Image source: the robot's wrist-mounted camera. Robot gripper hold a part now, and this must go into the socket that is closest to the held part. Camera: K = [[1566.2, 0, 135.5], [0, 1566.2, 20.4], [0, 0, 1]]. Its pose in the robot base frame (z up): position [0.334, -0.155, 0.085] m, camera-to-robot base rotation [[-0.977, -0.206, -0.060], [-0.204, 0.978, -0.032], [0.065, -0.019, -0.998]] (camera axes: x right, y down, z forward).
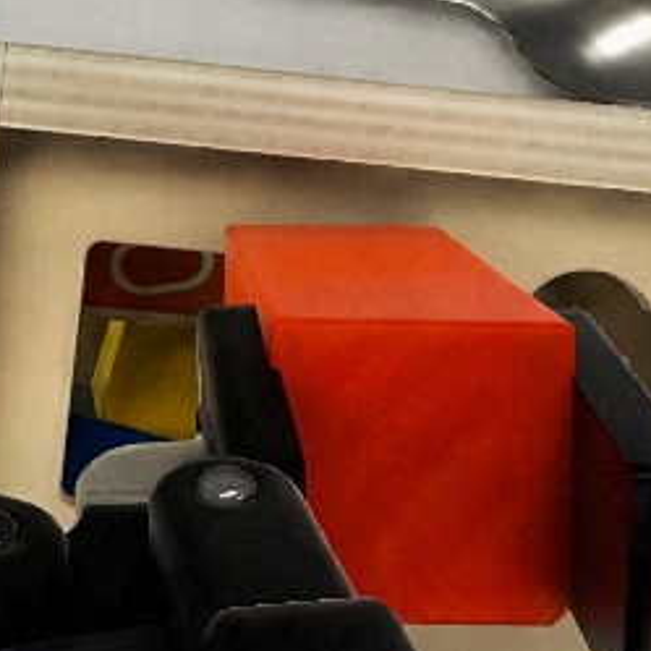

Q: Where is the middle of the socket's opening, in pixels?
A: (203, 384)
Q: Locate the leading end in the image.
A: (332, 333)
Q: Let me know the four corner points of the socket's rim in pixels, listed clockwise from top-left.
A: (87, 239), (347, 265), (319, 529), (58, 505)
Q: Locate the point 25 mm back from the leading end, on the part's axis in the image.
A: (362, 380)
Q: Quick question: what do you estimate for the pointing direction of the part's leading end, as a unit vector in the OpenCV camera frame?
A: [-0.01, -0.02, 1.00]
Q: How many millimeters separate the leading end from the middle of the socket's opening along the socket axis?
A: Unclear when looking along the axis: about 0 to 20 mm. A side view would settle it.
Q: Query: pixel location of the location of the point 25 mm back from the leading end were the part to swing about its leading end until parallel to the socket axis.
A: (373, 372)
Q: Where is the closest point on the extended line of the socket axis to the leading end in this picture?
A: (204, 386)
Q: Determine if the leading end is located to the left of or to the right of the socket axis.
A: Right
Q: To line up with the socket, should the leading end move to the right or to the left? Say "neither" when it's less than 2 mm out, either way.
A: Left
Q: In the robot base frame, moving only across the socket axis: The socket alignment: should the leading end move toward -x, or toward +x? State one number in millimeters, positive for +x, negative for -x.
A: 15.2
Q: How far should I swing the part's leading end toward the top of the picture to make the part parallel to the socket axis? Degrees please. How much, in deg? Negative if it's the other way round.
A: -2.1
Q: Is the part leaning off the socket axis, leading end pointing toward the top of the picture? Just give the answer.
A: Yes
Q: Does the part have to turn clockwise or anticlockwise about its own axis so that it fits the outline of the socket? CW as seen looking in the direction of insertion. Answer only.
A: Clockwise
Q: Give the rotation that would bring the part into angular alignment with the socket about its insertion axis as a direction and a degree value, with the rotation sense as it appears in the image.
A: clockwise 6.1 deg
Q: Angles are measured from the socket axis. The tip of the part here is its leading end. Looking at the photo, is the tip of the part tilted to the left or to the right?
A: To the right.
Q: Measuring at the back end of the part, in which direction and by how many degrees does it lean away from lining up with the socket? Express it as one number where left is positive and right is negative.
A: +3.1°
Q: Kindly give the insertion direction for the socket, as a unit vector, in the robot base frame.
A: [0.00, 0.00, -1.00]
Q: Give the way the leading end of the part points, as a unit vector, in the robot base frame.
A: [-0.04, -0.05, -1.00]
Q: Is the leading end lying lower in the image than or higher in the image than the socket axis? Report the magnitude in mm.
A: 6.8 mm higher
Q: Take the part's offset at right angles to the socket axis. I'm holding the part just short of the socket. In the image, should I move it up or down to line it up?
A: down
